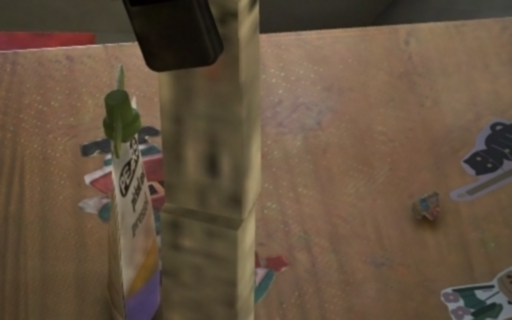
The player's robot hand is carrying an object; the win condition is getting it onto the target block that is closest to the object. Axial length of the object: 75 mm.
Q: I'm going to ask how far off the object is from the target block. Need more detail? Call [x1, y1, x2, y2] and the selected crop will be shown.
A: [70, 10, 330, 270]
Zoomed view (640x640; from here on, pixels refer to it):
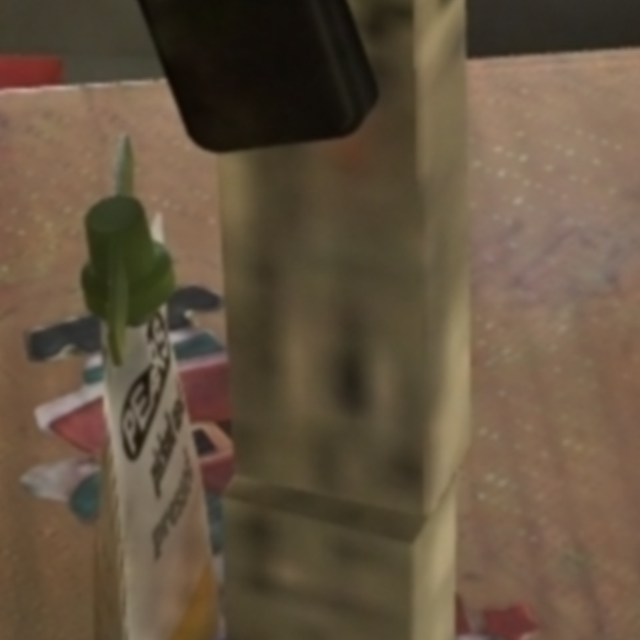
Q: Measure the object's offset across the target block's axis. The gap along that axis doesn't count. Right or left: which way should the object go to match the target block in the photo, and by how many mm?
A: Left, 1.7 mm
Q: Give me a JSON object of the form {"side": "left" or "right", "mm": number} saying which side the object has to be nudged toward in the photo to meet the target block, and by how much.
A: {"side": "left", "mm": 1.7}
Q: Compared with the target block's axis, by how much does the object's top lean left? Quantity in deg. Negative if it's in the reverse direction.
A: 1
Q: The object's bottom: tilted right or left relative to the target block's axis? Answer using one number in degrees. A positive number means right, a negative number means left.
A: 1
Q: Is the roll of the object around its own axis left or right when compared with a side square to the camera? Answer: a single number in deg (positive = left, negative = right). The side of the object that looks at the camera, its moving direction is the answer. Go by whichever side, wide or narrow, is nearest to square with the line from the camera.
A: 22
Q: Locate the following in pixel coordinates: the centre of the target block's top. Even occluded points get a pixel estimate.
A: (339, 481)
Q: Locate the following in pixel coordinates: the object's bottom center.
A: (353, 460)
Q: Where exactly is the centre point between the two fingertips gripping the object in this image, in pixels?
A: (317, 82)
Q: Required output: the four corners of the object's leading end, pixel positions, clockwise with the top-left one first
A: (278, 402), (473, 443), (430, 519), (232, 477)
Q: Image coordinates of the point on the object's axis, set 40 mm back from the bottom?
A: (340, 187)
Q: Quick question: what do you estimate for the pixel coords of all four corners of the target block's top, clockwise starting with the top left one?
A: (266, 420), (459, 467), (413, 544), (217, 495)
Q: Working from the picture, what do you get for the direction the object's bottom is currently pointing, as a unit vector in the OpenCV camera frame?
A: [0.02, 0.79, 0.61]
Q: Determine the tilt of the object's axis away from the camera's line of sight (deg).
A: 51°
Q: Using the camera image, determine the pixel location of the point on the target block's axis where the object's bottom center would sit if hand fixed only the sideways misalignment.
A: (338, 460)
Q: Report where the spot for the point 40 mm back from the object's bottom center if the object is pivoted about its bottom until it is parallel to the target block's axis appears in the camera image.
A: (348, 188)
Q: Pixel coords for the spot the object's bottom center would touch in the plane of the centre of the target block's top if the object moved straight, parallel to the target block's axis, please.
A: (353, 481)
